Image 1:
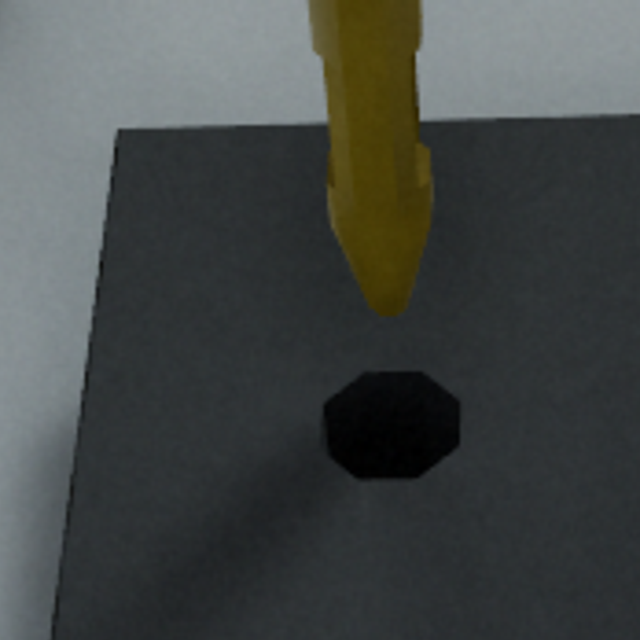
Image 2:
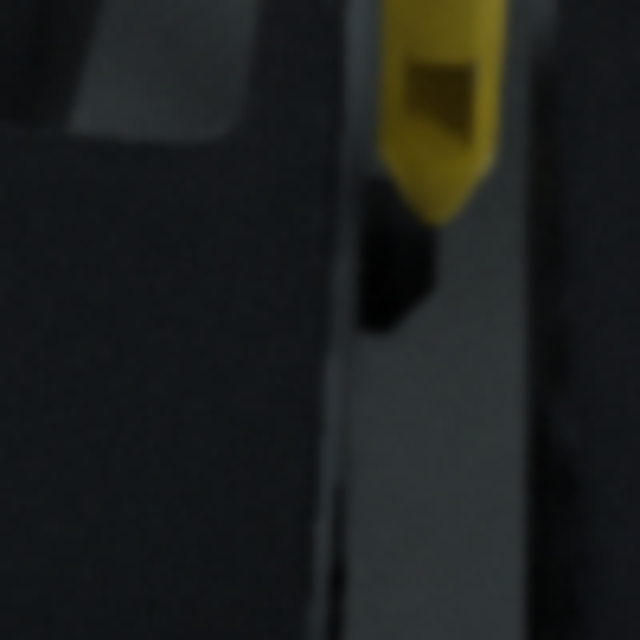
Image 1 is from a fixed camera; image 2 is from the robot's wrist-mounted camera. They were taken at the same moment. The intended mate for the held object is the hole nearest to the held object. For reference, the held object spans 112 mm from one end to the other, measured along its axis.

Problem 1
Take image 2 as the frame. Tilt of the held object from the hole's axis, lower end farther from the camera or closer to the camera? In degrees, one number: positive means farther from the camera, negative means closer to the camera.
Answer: 0.6

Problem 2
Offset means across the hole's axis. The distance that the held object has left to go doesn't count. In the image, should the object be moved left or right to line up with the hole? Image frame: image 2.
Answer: Left

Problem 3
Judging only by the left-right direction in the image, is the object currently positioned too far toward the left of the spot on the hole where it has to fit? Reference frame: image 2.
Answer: No

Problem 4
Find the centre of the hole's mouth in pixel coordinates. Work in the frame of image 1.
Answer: (390, 425)

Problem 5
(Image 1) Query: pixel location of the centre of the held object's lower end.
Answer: (389, 304)

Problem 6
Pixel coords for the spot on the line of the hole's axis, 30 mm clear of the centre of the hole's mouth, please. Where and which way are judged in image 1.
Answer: (361, 125)

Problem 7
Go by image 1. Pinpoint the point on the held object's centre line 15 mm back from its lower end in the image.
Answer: (377, 156)

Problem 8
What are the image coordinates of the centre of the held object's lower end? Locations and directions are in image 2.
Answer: (434, 205)

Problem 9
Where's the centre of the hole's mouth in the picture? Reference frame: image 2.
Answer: (359, 251)

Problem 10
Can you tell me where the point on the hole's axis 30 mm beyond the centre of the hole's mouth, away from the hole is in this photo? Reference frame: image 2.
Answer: (370, 27)

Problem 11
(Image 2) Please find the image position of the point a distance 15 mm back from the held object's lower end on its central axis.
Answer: (439, 95)

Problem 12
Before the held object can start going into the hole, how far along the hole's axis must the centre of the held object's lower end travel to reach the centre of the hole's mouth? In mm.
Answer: 8 mm

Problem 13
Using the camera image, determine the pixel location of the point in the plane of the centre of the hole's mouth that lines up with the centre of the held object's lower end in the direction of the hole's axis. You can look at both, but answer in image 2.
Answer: (430, 259)

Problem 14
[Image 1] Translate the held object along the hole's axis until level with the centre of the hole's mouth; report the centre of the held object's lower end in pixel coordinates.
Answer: (396, 376)
